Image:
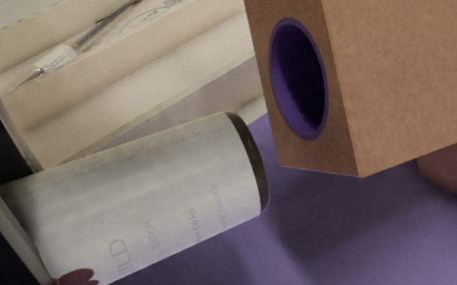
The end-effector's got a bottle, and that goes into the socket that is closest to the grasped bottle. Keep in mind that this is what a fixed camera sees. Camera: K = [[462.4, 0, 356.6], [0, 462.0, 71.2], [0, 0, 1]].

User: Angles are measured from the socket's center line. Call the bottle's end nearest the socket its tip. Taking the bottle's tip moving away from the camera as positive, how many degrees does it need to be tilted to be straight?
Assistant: 6°

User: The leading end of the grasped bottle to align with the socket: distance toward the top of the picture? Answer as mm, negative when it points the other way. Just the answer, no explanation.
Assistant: 15.2

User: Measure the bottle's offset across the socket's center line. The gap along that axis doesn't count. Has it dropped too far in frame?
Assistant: Yes

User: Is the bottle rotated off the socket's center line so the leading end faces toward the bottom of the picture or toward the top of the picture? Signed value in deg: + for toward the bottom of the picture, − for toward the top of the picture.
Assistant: -5

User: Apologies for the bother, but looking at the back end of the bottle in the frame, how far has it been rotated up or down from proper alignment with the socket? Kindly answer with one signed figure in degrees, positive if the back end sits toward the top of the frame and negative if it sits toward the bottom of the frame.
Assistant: -5°
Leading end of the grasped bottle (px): (250,158)
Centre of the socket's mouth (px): (295,79)
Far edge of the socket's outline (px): (274,88)
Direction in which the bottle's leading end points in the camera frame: [0.84, -0.28, 0.46]
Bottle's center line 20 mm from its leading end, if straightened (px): (155,187)
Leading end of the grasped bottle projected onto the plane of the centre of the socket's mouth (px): (312,140)
